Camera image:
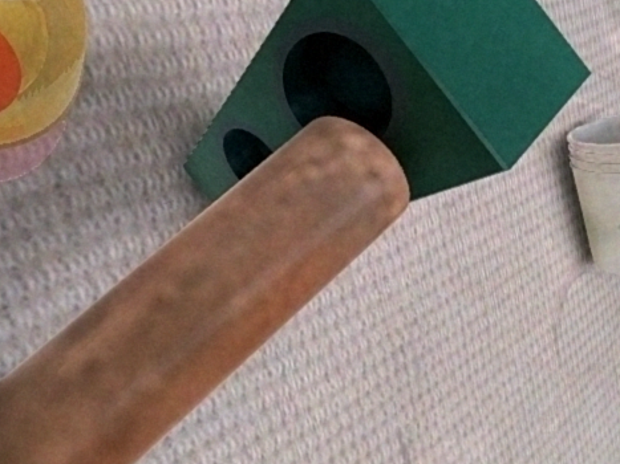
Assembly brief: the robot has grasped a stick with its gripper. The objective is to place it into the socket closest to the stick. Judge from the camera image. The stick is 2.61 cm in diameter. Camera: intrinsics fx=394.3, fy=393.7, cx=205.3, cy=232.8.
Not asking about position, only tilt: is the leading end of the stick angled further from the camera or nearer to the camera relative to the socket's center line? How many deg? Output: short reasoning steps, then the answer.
If it were straight, the stick would be seen about 50° from end-on
It's seen about 59° from end-on
Its back end leans 59 - 50 = 9° further from the camera, so its leading end points nearer to the camera
Answer: 9° nearer

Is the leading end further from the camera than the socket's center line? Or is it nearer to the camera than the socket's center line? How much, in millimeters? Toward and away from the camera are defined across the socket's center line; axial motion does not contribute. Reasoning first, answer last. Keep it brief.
Leading end at [354, 169], socket at [331, 97]
Gap along the axis ≈ 9.5 mm
Pushed straight in, it lands at [380, 144]
Its miss has a component of 4.8 px nearer to the camera
Scale that way ≈ 3.58 px/mm
Offset = 4.8 / 3.58 = 1.3 mm
Answer: 1.3 mm nearer

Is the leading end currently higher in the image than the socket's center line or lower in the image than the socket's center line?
lower
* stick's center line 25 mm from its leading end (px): [265, 247]
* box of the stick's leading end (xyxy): [306, 114, 412, 218]
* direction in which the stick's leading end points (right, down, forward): [0.75, -0.64, 0.16]
